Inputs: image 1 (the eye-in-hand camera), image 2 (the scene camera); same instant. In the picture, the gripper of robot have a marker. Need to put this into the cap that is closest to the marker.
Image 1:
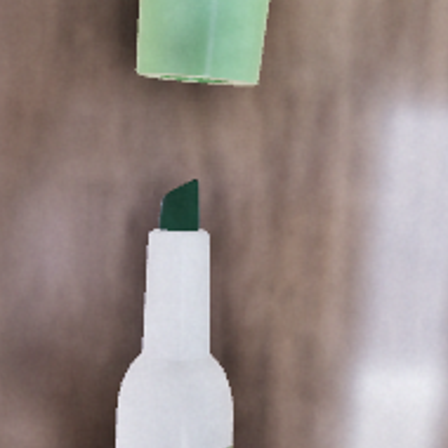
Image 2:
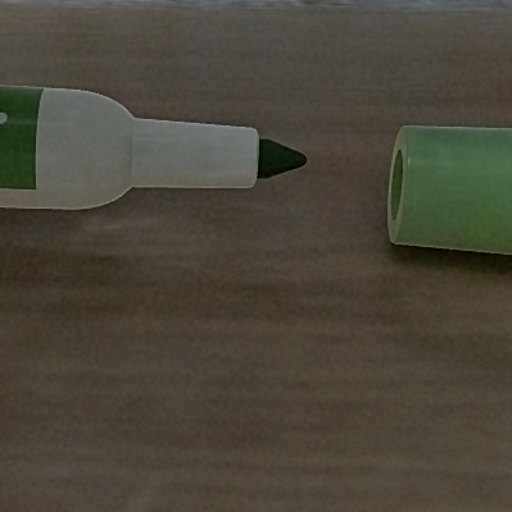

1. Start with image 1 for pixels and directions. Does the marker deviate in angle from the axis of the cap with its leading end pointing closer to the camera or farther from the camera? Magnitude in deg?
farther, 1 degree
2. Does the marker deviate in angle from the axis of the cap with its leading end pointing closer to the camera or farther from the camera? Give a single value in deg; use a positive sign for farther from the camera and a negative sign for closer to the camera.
1
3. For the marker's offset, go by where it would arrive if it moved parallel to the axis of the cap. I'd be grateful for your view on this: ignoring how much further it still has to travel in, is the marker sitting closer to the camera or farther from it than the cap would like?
closer
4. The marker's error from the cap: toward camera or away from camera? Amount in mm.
Toward camera, 2.7 mm.
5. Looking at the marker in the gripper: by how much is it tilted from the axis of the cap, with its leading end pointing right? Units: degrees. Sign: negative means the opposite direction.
-4
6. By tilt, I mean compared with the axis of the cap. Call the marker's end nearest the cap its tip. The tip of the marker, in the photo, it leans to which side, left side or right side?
left
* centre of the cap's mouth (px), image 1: x=196, y=79
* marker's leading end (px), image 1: x=186, y=178
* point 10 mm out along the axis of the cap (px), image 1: x=189, y=160
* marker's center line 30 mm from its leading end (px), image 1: x=181, y=404
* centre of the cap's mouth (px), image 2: x=396, y=184
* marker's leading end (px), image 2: x=306, y=160
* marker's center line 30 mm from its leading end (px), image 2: x=81, y=150
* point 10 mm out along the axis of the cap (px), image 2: x=321, y=180
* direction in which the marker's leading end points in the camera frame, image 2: [1.00, 0.05, -0.02]
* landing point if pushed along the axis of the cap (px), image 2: x=399, y=165
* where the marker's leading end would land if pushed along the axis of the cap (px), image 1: x=196, y=78
